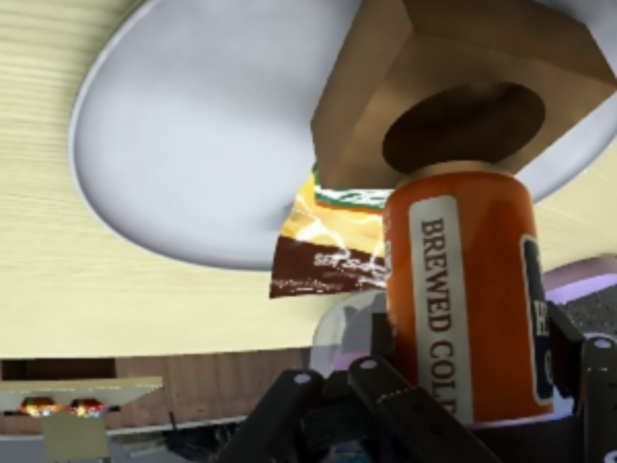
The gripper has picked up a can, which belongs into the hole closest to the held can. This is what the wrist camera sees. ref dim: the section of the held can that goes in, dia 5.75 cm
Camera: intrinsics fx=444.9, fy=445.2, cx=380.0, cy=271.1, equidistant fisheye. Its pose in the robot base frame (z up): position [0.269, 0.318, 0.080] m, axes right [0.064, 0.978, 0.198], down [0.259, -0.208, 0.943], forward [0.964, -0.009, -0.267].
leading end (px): (454, 186)
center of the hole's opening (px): (465, 136)
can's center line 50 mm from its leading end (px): (467, 315)
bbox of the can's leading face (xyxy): [394, 158, 514, 208]
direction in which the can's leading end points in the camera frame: [-0.05, -0.97, 0.23]
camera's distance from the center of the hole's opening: 15.4 cm
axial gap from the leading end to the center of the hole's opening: 6 mm
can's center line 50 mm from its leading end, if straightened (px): (488, 311)
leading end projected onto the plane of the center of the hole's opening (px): (451, 173)
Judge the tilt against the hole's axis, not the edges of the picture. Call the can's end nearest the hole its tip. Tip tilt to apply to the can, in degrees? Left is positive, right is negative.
+9°
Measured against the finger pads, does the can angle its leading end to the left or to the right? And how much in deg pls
0°
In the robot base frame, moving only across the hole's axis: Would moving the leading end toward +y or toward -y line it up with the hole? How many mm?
+y, 3 mm
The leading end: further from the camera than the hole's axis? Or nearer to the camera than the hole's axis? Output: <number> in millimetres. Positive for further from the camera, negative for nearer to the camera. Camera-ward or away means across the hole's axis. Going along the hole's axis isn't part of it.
26
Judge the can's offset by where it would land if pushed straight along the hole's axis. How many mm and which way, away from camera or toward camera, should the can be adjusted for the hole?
26 mm toward the camera.
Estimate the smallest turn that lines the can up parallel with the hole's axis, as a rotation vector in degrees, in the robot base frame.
[-9, -2, 0]
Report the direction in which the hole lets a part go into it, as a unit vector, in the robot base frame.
[0.00, 0.00, -1.00]
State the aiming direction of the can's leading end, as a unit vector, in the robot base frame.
[-0.03, 0.16, -0.99]
